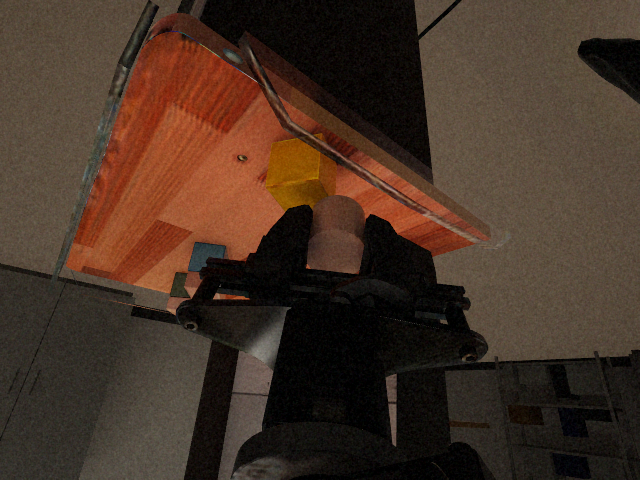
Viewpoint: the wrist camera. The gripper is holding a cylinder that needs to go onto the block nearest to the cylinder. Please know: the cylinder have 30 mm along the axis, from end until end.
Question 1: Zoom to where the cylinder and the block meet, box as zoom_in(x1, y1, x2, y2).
zoom_in(240, 120, 460, 340)
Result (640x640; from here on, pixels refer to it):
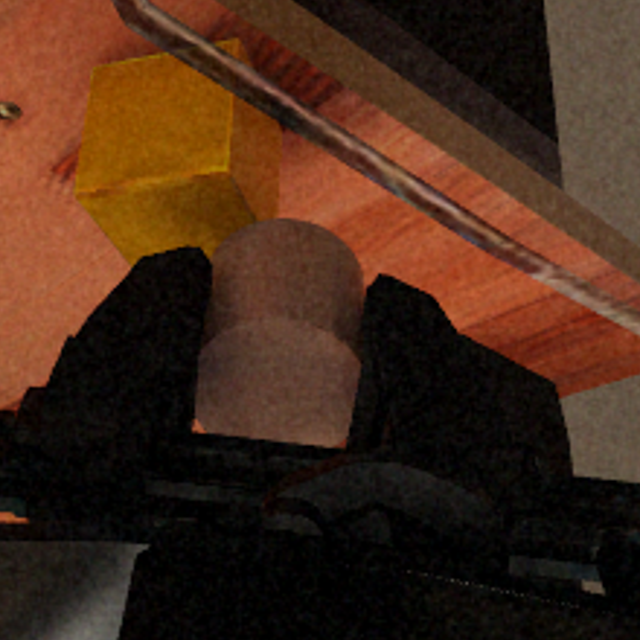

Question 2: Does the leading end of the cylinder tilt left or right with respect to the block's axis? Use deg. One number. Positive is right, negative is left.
2

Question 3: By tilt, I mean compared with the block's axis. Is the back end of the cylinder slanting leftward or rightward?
It slants leftward.

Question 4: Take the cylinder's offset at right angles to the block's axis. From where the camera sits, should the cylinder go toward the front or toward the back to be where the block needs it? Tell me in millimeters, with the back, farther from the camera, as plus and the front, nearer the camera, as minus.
-3 mm

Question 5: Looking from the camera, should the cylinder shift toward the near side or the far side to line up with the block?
Near side

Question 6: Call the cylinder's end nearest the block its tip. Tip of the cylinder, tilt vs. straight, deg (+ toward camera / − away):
-27°

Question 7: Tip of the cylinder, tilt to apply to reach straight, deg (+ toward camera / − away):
27°

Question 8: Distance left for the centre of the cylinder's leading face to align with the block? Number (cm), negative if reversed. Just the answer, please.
2.0

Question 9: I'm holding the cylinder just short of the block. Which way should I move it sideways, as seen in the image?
Left.
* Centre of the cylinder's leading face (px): (283, 287)
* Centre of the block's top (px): (177, 228)
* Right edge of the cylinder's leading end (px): (364, 295)
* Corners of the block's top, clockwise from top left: (70, 195), (229, 171), (277, 258), (135, 275)
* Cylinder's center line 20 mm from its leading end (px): (279, 354)
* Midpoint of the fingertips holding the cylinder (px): (281, 323)
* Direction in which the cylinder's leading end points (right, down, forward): [0.08, -0.60, 0.80]
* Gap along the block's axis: 0.9 cm
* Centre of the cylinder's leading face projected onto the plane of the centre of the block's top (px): (286, 245)
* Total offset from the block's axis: 2.0 cm
